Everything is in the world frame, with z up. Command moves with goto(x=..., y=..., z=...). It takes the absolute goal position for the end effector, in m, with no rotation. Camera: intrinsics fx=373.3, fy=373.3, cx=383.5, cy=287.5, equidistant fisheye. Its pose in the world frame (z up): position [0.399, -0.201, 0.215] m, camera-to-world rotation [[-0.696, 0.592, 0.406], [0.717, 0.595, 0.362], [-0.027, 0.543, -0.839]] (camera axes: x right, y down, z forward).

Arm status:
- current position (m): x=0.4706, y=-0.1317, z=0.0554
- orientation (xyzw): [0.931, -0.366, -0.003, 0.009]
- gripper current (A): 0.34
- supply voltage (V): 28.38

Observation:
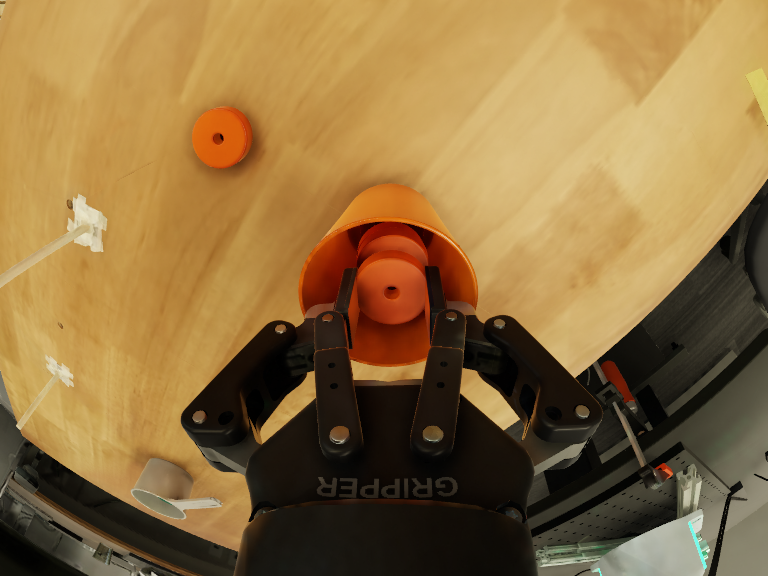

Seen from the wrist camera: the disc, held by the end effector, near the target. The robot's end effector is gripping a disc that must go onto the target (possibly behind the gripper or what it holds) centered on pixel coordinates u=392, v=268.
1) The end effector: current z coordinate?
0.0554

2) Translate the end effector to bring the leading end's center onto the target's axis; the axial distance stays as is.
goto(x=0.4656, y=-0.1362, z=0.0554)
